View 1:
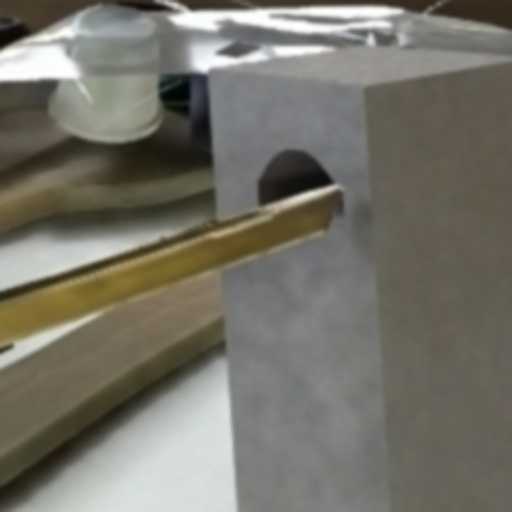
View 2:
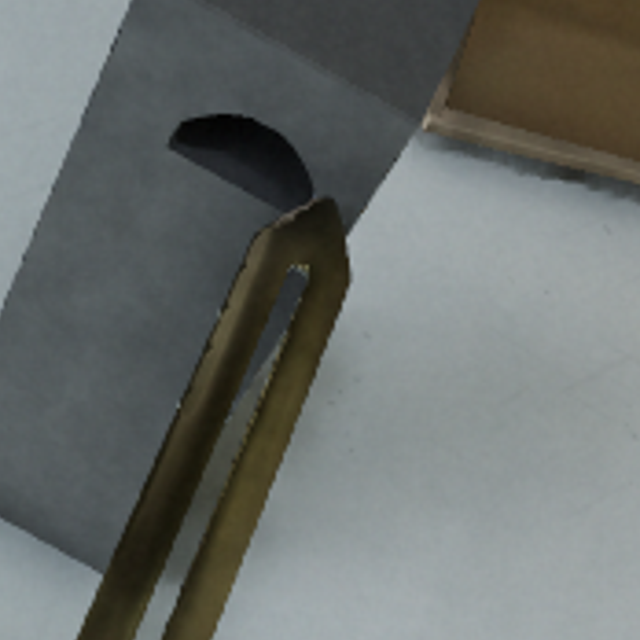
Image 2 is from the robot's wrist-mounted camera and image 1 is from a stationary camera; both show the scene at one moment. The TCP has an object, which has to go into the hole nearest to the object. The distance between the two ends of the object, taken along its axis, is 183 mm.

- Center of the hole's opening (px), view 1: (298, 185)
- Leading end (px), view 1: (340, 188)
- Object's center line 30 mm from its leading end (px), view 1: (82, 291)
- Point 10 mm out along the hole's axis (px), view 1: (217, 202)
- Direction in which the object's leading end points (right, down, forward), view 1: [0.78, -0.19, 0.60]
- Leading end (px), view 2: (329, 199)
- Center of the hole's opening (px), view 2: (249, 155)
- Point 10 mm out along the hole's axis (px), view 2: (213, 219)
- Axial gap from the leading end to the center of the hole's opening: 0.11 cm
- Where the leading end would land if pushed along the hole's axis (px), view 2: (332, 192)
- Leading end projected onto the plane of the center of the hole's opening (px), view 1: (349, 186)
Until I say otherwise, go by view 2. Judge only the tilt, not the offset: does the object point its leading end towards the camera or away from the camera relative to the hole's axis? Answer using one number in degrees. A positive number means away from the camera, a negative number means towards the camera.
-7
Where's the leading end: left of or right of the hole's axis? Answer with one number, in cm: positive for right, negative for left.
0.83
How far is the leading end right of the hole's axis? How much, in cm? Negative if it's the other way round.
0.83
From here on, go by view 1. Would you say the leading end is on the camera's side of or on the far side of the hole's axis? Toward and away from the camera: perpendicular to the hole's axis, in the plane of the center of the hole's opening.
Camera's side
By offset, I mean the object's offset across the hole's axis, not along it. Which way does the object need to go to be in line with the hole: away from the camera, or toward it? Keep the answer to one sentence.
It needs to go away from the camera.
